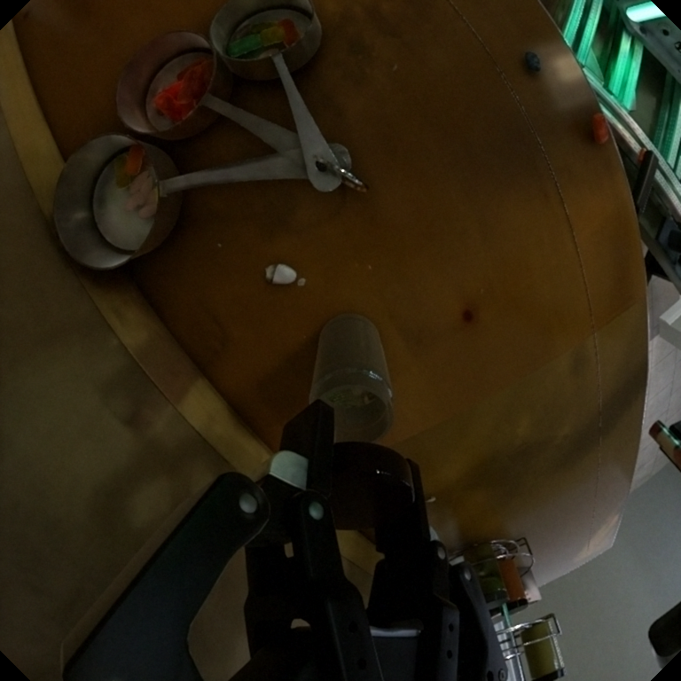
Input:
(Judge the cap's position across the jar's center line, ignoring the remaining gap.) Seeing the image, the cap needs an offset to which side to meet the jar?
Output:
The right

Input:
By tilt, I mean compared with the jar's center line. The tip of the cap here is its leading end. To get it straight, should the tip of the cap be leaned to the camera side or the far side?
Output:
Lean it 6° to the far side.
